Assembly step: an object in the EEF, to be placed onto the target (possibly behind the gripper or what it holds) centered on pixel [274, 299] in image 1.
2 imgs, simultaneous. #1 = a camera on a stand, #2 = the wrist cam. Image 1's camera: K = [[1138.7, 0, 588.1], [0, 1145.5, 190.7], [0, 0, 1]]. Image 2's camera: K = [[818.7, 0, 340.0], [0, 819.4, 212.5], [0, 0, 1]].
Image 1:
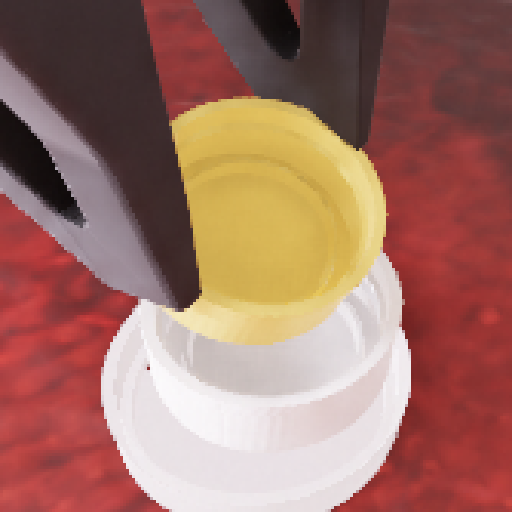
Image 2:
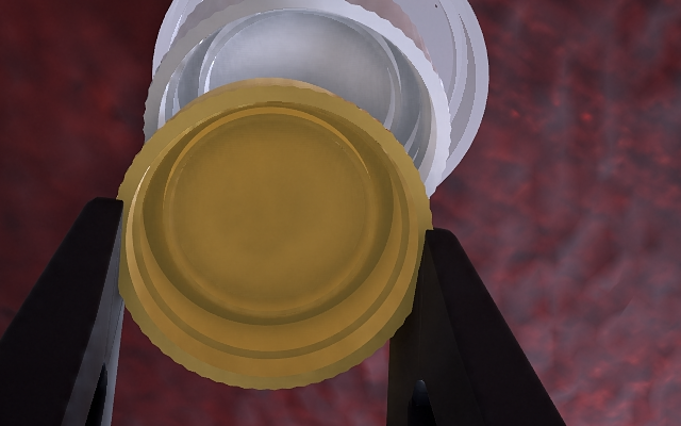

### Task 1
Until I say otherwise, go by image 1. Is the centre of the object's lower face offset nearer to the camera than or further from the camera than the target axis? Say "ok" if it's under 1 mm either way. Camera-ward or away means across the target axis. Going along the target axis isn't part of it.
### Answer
further
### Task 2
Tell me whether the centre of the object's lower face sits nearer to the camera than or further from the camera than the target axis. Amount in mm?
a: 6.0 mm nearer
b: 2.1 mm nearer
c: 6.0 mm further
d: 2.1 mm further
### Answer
c
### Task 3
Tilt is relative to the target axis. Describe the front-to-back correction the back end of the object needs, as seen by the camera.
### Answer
Leaning away from the camera
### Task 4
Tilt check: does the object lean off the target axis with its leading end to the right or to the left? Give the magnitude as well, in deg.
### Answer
11° left
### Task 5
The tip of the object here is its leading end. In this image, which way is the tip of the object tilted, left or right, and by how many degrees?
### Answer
Left, 11 degrees
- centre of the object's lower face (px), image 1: [248, 246]
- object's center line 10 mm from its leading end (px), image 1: [261, 212]
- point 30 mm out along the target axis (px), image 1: [273, 142]
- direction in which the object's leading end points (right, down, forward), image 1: [-0.41, 0.48, 0.77]
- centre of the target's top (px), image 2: [297, 142]
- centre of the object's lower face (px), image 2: [269, 207]
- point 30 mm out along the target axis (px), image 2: [289, 320]
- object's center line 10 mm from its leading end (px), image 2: [273, 236]
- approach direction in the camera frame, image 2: [-0.02, -0.57, 0.82]
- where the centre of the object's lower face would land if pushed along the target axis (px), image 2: [271, 187]
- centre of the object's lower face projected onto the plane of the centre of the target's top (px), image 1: [248, 266]
